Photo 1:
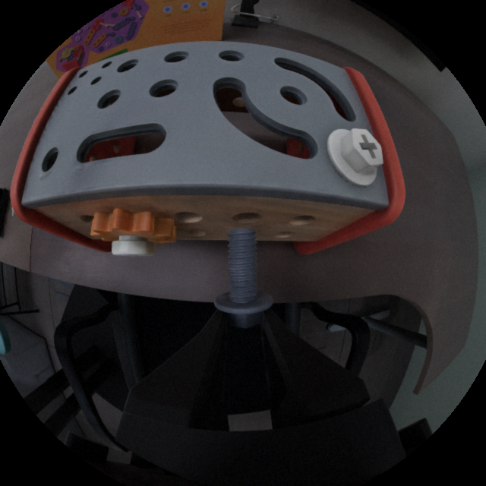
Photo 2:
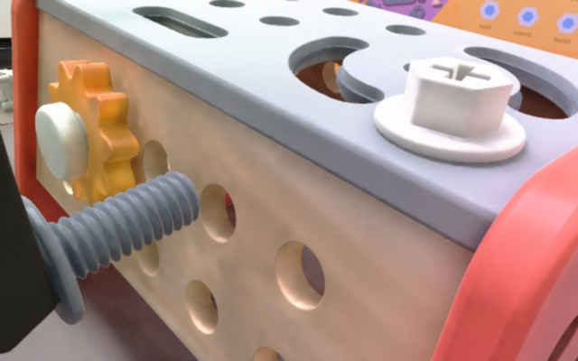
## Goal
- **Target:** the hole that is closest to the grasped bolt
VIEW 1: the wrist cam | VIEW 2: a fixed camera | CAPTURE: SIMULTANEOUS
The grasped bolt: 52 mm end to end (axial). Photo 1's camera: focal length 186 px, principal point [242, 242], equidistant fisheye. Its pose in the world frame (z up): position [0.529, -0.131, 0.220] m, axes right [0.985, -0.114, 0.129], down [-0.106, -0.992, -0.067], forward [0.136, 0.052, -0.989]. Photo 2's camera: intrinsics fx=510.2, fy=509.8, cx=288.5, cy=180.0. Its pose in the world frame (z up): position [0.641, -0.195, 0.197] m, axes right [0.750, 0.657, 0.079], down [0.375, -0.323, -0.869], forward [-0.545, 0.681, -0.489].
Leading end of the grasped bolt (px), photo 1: [242, 228]
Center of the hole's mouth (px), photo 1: [247, 218]
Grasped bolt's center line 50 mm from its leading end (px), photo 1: [244, 316]
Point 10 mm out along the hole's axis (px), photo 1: [247, 234]
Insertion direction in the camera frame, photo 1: [-0.02, -0.97, 0.22]
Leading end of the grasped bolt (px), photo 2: [188, 194]
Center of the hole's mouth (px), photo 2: [217, 213]
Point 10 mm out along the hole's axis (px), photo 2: [187, 219]
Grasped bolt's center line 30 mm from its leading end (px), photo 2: [86, 241]
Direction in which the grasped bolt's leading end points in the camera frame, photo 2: [0.72, -0.37, 0.58]
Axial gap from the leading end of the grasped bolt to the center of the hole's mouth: 8.4 mm
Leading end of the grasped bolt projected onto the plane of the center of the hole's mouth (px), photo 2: [212, 189]
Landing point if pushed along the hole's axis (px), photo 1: [242, 214]
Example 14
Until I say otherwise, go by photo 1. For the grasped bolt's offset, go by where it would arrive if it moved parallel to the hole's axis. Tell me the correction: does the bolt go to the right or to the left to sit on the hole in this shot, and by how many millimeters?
To the right, 2.6 millimeters
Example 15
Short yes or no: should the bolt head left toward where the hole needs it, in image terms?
No
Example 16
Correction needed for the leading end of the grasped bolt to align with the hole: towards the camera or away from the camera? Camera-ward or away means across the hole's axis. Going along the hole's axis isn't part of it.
Away
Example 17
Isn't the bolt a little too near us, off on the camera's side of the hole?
Yes
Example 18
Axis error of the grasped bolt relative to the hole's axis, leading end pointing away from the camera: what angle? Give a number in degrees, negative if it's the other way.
-15
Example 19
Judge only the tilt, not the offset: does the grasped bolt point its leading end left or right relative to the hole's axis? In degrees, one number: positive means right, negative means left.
0
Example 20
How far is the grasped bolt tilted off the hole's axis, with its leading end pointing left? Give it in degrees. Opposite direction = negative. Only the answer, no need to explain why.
0
